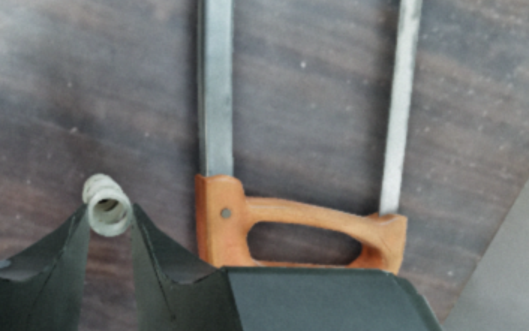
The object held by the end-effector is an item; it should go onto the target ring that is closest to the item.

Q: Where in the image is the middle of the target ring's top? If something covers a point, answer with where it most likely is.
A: (106, 205)

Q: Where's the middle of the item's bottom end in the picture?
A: (109, 208)

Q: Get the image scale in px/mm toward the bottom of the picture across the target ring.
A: 1.9

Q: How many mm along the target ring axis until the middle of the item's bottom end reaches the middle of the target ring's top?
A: Can't tell exactly when looking along the axis: roughly 0 to 15 mm. A look from the side would help.

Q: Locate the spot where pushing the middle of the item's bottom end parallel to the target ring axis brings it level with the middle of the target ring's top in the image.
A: (109, 206)

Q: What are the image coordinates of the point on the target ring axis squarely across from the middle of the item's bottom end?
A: (106, 208)
